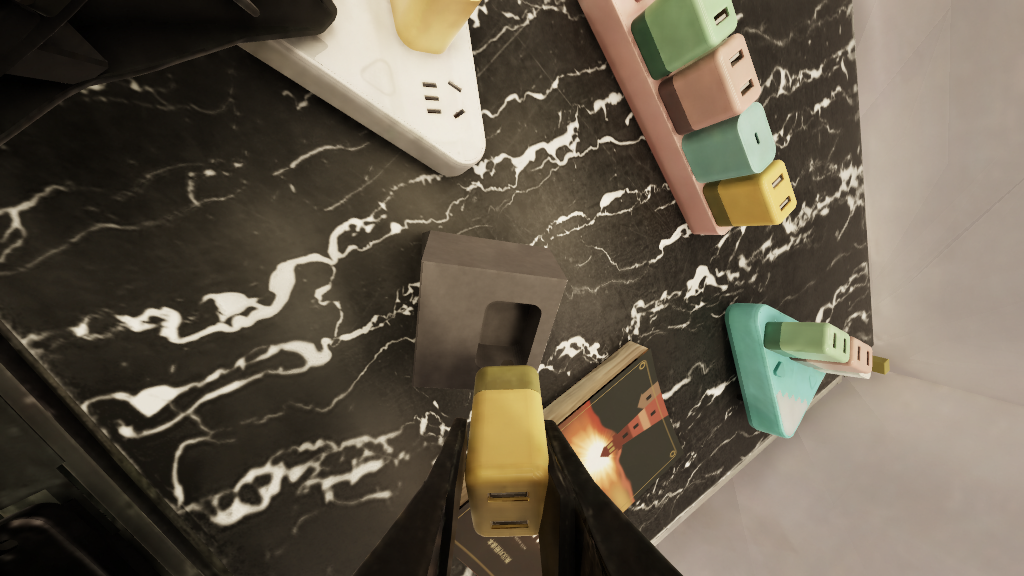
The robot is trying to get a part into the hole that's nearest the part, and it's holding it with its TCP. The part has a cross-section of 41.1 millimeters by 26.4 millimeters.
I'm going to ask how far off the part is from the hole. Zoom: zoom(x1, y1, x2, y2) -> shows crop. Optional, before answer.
zoom(330, 216, 690, 576)
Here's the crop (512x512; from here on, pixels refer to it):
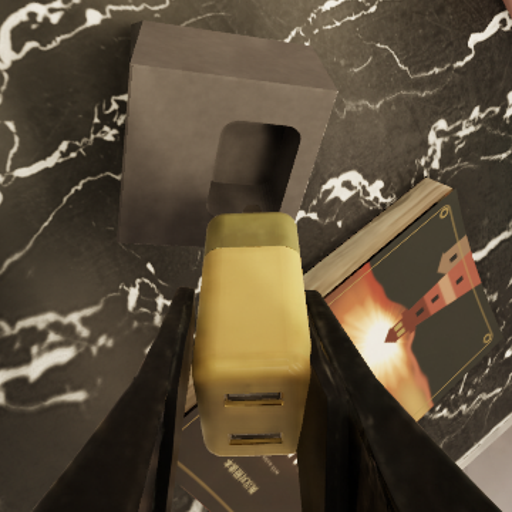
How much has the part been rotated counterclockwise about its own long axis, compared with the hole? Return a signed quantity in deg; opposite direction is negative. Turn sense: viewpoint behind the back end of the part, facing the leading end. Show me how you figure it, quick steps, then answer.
Across its leading end, its midline runs from (245, 220) to (260, 219)
Matched to the hole, that would run from (245, 218) to (260, 220)
So it's rolled about 13° counterclockwise
Final answer: 13
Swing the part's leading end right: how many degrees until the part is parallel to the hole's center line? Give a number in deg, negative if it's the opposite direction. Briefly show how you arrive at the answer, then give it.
Leading end at (252, 219)
50 mm back along its center line: (254, 367)
If it were straight, that would be at (275, 364)
The difference has a component of 21.2 px left
At about 4.01 px/mm, that's 21.2 / 4.01 = 5.3 mm
Its back end leans asin(5.3 / 50) = 6° that way, so its leading end points right
Final answer: -6
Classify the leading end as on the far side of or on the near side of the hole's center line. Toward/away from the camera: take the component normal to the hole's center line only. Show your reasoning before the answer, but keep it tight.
Leading end at (252, 219), hole at (252, 174)
Gap along the axis ≈ 8.4 mm
Pushed straight in, it lands at (250, 203)
Its miss has a component of 28.3 px to the far side
Scale that way ≈ 2.15 px/mm
Offset = 28.3 / 2.15 = 13.2 mm
Final answer: Far side
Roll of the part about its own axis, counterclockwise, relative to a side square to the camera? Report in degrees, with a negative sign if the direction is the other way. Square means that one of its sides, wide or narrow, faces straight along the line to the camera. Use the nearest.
1
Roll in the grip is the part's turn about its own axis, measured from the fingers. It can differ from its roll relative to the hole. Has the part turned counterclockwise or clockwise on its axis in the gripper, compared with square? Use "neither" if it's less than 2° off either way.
Counterclockwise
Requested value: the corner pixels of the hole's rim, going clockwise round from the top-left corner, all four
(223, 118), (304, 127), (276, 220), (204, 216)
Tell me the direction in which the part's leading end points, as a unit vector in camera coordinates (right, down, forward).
[-0.02, -0.51, 0.86]
